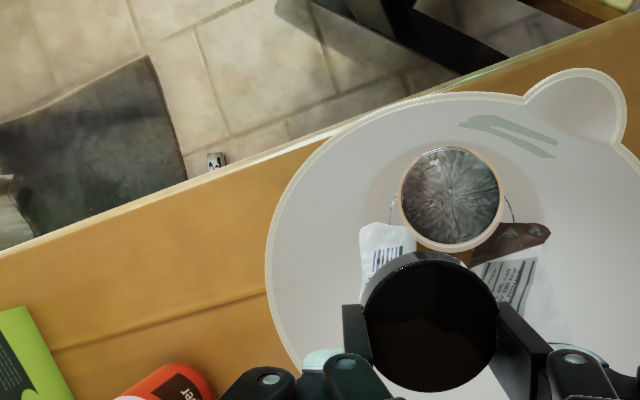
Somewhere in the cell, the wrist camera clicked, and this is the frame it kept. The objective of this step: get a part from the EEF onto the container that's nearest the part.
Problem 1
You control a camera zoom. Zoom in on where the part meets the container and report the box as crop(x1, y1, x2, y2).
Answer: crop(250, 10, 640, 400)
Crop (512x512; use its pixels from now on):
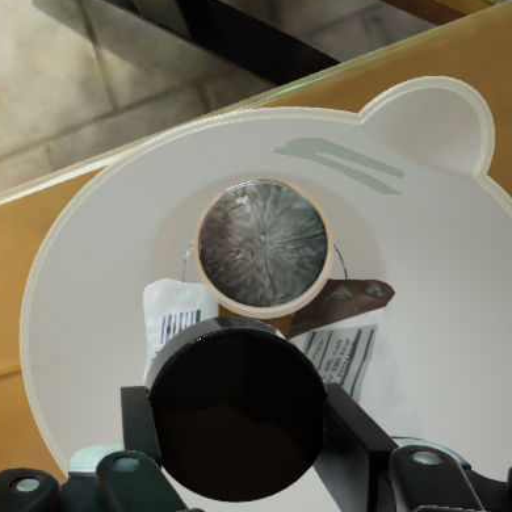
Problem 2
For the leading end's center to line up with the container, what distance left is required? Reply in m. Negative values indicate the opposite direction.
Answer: -0.008
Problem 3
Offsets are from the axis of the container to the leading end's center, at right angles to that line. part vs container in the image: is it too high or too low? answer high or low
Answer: low
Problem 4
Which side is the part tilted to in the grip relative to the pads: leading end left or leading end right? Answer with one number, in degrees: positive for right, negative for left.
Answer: -0.2
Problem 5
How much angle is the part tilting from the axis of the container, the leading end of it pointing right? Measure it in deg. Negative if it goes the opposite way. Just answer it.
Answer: -13.5
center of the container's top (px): (261, 246)
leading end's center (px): (228, 398)
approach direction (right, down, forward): [0.25, -0.11, 0.96]
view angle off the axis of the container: 6.3 degrees
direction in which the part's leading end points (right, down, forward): [0.02, -0.14, 0.99]
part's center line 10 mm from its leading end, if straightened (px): (226, 412)
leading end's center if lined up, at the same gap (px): (262, 264)
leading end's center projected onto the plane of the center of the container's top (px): (233, 354)
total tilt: 13.6 degrees
